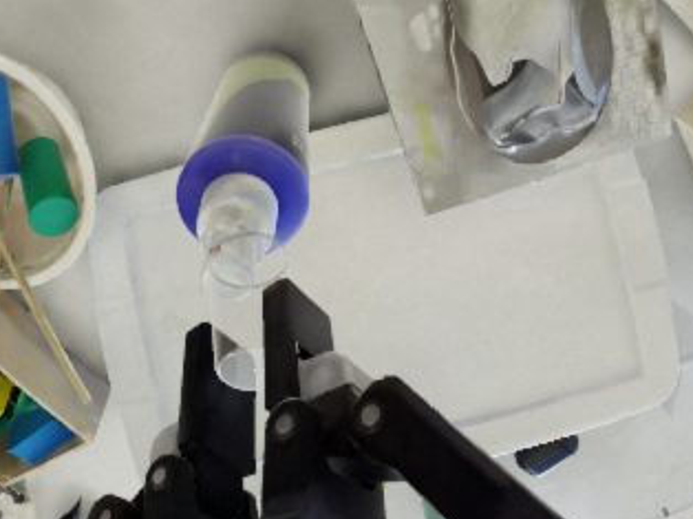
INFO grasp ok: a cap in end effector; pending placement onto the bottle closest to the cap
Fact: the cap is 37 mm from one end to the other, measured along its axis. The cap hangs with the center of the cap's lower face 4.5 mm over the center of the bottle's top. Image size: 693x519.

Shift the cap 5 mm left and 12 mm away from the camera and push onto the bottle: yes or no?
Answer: No. Swing the cap's back end 10° left and 12° towards the camera, pivoting on its leading end. Then make that move, and guide it straight on.
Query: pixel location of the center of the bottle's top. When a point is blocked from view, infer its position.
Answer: x=226, y=282
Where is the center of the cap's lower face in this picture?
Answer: x=248, y=261
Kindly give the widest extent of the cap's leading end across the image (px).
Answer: 81 px
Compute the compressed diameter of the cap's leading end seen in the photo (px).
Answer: 56 px
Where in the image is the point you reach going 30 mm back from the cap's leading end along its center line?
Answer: x=256, y=347
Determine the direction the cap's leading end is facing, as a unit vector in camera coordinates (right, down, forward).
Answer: [-0.14, -0.66, 0.74]
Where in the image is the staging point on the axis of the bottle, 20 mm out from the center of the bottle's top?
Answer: x=218, y=324
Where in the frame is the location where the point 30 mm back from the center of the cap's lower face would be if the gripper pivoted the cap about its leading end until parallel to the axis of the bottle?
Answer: x=238, y=328
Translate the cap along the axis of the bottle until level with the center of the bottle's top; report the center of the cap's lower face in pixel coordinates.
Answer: x=249, y=252
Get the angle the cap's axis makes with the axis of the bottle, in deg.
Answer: 16°
